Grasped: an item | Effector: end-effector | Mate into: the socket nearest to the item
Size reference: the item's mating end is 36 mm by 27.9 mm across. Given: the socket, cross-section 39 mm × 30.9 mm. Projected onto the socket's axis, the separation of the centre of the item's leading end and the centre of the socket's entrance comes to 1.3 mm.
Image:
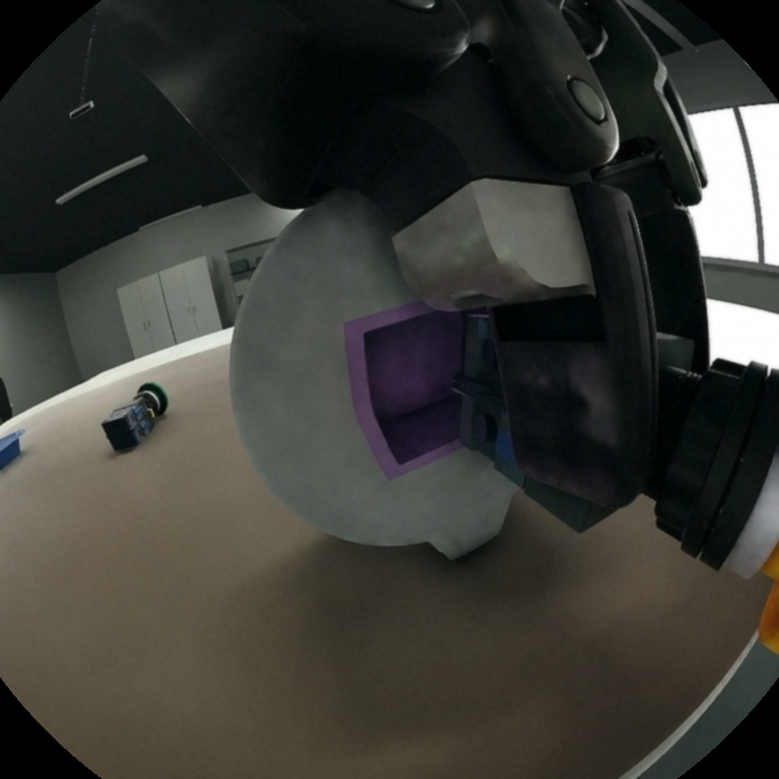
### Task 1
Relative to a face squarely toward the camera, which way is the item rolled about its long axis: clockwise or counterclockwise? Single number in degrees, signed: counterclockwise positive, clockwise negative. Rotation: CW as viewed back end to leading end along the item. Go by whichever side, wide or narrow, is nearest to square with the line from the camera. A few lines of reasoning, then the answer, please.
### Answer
Across its leading end, its midline runs from (503, 427) to (514, 315)
Square to the camera, that would run from (491, 427) to (526, 319)
So it's rolled about 18° counterclockwise
Final answer: 18
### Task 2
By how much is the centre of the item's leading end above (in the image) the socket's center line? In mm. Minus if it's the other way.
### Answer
5.7
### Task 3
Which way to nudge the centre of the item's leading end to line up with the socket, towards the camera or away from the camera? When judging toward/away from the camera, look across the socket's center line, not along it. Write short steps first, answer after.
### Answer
Leading end at (510, 373), socket at (453, 377)
Gap along the axis ≈ 1.3 mm
Pushed straight in, it lands at (506, 372)
Its miss has a component of 47.5 px away from the camera
Scale that way ≈ 3.29 px/mm
Offset = 47.5 / 3.29 = 14.4 mm
Final answer: Towards
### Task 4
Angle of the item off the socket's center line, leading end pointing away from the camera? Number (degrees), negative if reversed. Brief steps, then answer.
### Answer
If it were straight, the item would be seen about 44° from end-on
It's seen about 44° from end-on
Its back end leans 44 - 44 = 0°
Final answer: 0
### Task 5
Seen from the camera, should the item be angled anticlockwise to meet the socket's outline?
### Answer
Yes
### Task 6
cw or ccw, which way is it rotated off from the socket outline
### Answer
cw
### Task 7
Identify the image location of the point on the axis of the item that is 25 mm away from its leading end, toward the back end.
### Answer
(593, 404)
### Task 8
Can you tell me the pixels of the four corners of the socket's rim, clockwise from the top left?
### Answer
(352, 336), (510, 290), (522, 407), (389, 469)
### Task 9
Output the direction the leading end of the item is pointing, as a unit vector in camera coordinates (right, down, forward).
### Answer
[-0.37, -0.26, 0.89]
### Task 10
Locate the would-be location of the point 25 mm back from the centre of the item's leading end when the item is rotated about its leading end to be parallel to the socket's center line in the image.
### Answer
(592, 404)
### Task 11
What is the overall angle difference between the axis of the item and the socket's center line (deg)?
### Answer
0
